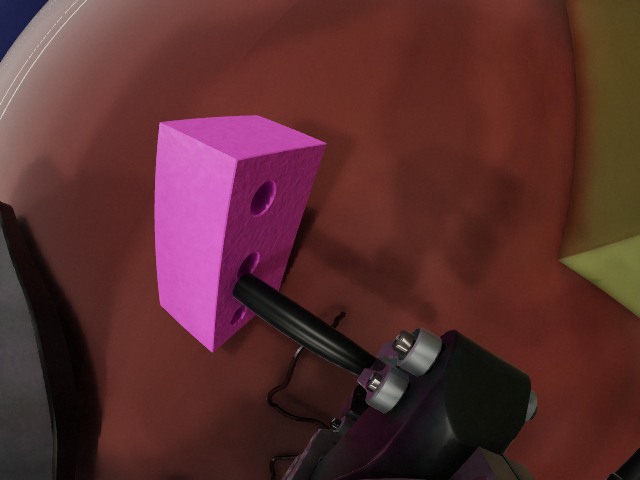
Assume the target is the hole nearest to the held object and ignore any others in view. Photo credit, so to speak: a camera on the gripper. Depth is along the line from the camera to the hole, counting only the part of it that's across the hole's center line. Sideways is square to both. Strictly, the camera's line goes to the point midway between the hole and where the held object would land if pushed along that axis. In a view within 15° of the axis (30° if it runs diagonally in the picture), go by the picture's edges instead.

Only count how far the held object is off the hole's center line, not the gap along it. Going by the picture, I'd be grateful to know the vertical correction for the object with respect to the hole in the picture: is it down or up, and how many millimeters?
Up, 11.9 mm

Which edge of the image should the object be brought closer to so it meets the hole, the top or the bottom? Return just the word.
top

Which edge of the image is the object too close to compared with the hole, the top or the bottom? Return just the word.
bottom

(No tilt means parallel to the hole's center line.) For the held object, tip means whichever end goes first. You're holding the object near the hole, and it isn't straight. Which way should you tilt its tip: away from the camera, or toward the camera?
away

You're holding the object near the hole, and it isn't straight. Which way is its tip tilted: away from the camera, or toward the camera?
toward
